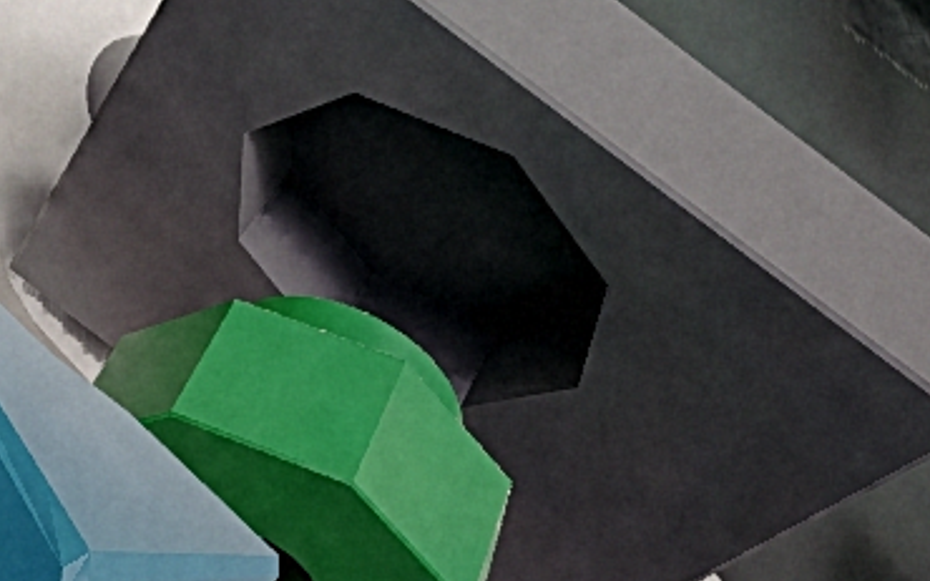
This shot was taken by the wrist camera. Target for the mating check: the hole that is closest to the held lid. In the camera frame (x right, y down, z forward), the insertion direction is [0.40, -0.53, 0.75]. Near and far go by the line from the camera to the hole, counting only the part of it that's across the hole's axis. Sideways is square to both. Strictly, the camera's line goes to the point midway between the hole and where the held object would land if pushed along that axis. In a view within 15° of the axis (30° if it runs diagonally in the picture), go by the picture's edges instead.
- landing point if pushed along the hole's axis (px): (414, 260)
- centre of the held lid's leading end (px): (339, 386)
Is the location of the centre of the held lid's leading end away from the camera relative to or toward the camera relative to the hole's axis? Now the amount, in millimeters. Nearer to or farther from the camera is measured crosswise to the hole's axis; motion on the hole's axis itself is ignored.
toward, 0.5 mm
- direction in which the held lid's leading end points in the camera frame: [0.33, -0.55, 0.77]
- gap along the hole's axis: 19.8 mm
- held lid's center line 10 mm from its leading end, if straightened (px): (296, 459)
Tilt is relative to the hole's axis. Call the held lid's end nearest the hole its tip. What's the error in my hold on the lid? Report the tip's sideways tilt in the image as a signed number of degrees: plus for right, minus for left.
-4.5°
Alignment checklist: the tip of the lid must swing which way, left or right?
right
